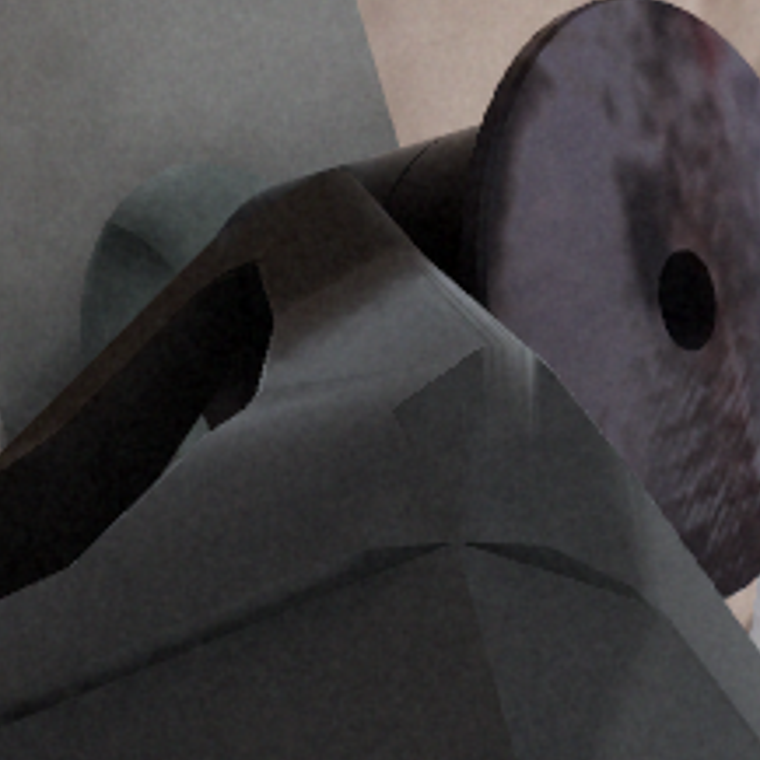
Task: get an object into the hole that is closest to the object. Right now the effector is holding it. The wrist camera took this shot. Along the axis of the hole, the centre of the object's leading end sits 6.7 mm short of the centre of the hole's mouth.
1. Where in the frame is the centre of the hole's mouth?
(234, 342)
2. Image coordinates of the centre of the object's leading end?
(320, 351)
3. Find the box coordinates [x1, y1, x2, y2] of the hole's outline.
[80, 162, 360, 524]
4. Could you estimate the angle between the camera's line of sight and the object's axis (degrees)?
42
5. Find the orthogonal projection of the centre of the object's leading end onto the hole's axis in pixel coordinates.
(277, 333)
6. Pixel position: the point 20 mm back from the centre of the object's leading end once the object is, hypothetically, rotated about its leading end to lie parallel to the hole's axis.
(472, 323)
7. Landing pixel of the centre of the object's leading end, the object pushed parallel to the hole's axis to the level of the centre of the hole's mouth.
(277, 359)
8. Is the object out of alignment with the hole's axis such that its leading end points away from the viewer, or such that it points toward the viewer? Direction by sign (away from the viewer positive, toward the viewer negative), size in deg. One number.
4
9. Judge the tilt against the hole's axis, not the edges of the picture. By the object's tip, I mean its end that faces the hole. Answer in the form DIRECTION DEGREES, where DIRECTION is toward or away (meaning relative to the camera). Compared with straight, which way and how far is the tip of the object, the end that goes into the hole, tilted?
away 4
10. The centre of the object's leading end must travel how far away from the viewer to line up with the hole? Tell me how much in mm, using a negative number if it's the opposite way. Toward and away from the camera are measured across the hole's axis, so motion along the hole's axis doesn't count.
-5.5
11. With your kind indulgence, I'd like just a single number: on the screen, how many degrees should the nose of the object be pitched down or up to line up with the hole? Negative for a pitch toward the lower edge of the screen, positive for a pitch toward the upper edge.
-2°
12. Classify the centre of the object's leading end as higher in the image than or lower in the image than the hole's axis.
Lower
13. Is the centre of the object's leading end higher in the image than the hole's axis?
No
